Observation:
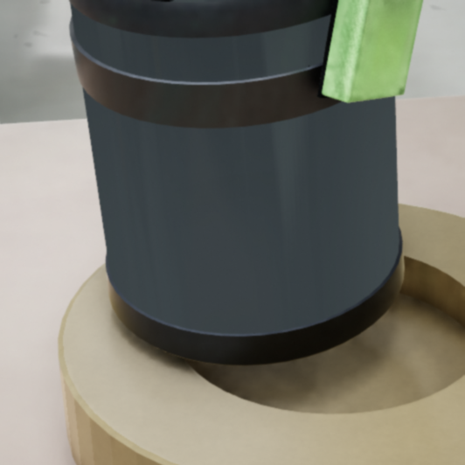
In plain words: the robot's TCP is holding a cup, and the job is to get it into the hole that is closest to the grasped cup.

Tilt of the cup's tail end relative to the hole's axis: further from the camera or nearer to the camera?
Nearer
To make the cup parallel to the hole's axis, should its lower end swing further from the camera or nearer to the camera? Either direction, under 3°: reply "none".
Nearer
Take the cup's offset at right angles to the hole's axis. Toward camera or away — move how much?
11.6 mm toward the camera.
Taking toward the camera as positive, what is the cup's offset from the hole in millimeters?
-11.6 mm
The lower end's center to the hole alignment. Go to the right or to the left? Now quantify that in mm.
19.8 mm right
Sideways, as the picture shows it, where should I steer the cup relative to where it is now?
Further right
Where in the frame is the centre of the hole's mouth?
[329, 321]
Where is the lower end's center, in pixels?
[255, 275]
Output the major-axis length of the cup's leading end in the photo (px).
296
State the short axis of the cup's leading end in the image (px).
169
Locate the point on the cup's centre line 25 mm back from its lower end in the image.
[248, 198]
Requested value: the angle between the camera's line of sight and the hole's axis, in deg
57.5
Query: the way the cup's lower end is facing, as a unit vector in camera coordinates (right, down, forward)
[0.10, 0.81, 0.57]
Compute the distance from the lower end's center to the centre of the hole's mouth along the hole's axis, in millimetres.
7.7
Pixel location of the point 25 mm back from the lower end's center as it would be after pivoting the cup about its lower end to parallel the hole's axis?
[253, 194]
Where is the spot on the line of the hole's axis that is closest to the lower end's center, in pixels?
[329, 297]
